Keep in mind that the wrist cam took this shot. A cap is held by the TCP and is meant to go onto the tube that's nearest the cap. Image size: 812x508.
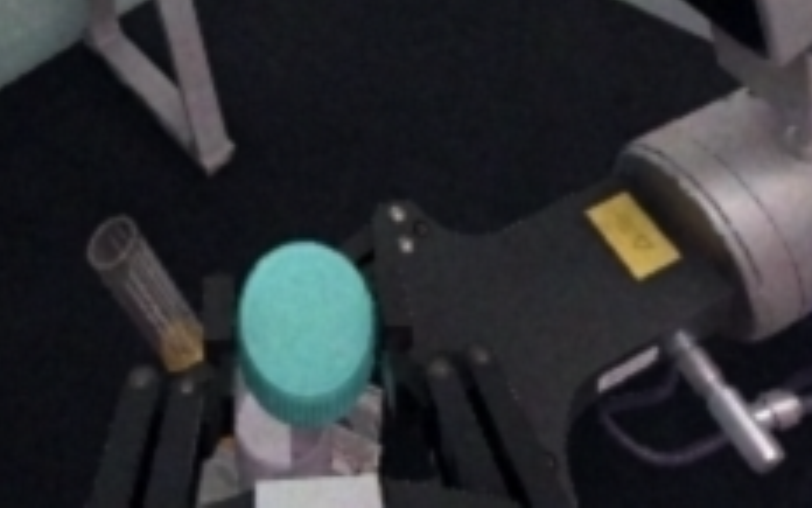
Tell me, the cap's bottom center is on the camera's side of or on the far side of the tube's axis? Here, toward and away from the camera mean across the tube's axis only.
Far side
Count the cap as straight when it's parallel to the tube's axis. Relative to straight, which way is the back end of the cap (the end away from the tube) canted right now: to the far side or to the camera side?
Camera side
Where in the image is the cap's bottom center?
(305, 338)
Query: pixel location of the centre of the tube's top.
(281, 398)
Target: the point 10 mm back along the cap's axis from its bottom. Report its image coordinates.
(305, 320)
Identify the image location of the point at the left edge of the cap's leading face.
(236, 339)
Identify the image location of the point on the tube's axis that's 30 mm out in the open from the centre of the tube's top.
(279, 337)
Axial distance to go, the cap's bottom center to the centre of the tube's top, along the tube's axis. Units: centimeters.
2.65 cm
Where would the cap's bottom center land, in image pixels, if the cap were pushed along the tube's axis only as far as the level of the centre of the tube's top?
(305, 392)
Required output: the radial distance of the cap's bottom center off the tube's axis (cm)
0.66
